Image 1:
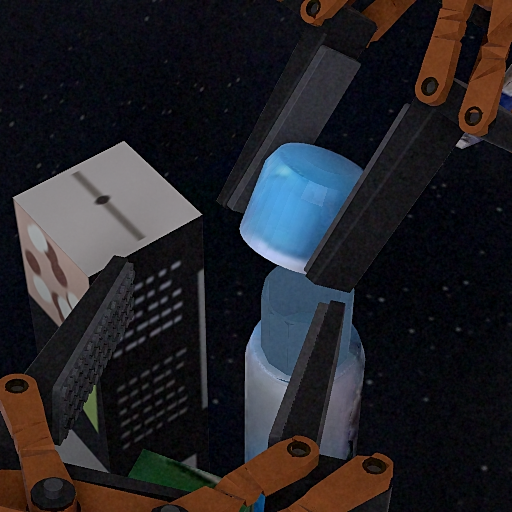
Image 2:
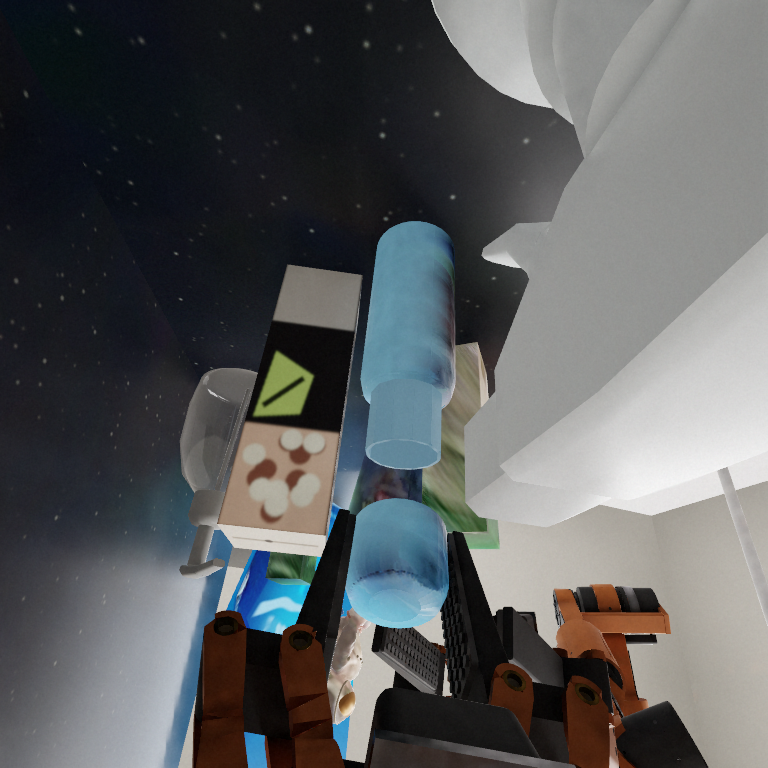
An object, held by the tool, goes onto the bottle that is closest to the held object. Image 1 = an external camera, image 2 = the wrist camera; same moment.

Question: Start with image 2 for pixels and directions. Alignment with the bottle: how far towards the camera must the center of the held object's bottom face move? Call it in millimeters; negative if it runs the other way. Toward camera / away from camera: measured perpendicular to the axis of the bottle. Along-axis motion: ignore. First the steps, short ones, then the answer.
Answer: Image 2: leading end at [399, 533], bottle at [403, 455]
Image 1: leading end at [293, 245], bottle at [308, 291]
Let g be the gap along the axis, d the offset away from image 2's camera, and s the offset to the right in image 2
s ≈ 0.2 mm
In image 2 it looks 31.5 mm out along the axis: 0.92 g + 0.4 d = 31.5
In image 1 it looks 15.2 mm out along the axis: 0.66 g - 0.57 d - 0.49 s = 15.2
Solving: g = 30.5 mm, d = 8.5 mm
So: 8.5
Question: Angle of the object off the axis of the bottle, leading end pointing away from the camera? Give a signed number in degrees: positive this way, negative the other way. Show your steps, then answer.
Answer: If it were straight, the object would be seen about 76° from end-on
It's seen about 48° from end-on
Its back end leans 76 - 48 = 28° closer to the camera, so its leading end points farther from the camera
So: 28
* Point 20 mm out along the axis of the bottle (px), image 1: [310, 253]
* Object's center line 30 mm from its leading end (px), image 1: [325, 167]
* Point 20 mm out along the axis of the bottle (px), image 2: [400, 501]
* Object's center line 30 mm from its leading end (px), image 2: [395, 599]
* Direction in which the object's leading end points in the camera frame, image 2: [0.08, -0.50, 0.86]
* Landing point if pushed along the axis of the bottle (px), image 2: [403, 463]
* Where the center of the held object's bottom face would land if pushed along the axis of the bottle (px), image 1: [291, 305]
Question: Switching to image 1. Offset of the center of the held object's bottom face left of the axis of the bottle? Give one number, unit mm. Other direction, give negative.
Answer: 5.5
